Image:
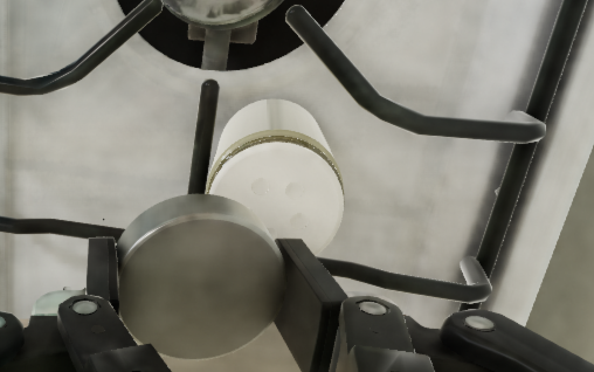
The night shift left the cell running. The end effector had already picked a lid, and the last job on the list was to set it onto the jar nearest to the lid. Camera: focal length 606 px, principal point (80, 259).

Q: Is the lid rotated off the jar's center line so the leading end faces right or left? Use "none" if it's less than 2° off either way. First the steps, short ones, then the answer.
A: Leading end at (192, 267)
10 mm back along its center line: (198, 287)
If it were straight, that would be at (188, 282)
The difference has a component of 9.9 px right
At about 3.91 px/mm, that's 9.9 / 3.91 = 2.5 mm
Its back end leans asin(2.5 / 10) = 14° that way, so its leading end points left
Final answer: left
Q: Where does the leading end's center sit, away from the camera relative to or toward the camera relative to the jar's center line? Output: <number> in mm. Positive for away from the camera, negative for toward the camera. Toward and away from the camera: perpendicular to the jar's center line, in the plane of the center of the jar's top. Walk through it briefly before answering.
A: Leading end at (192, 267), jar at (273, 209)
Gap along the axis ≈ 28.0 mm
Pushed straight on, it lands at (200, 234)
Its miss has a component of 30.3 px away from the camera
Scale that way ≈ 3.09 px/mm
Offset = 30.3 / 3.09 = 9.8 mm
Final answer: 9.8
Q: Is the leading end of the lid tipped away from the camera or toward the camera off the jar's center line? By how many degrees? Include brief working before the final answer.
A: Leading end at (192, 267)
10 mm back along its center line: (198, 287)
If it were straight, that would be at (188, 282)
The difference has a component of 4.2 px away from the camera
At about 3.5 px/mm, that's 4.2 / 3.5 = 1.2 mm
Its back end leans asin(1.2 / 10) = 7° that way, so its leading end points toward the camera
Final answer: toward, 7°
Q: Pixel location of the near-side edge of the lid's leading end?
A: (200, 192)
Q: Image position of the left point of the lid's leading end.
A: (110, 269)
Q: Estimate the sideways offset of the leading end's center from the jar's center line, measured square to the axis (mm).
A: 23.1 mm
